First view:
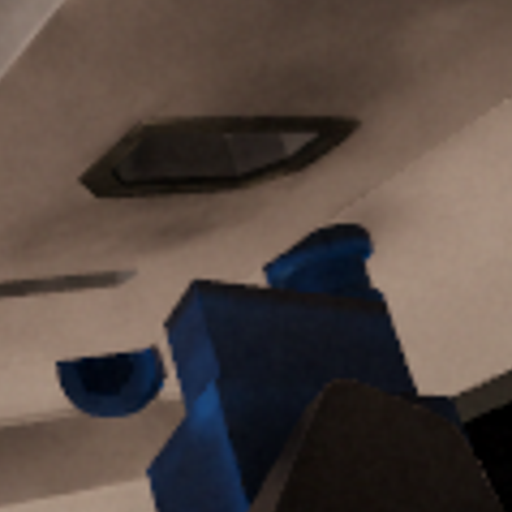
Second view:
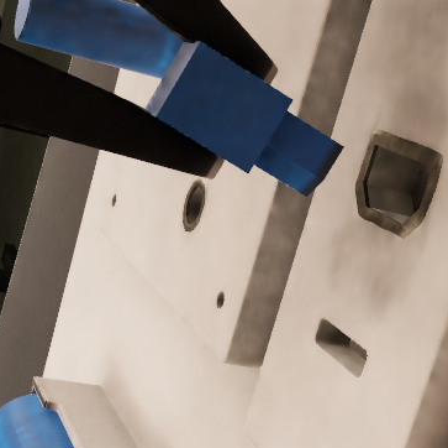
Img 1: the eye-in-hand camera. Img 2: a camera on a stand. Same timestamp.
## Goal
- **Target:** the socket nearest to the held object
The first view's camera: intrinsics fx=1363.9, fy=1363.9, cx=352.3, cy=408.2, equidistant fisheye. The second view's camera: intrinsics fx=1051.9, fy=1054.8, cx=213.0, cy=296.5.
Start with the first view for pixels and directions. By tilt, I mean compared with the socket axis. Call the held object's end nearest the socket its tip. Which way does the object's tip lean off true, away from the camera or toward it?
Away
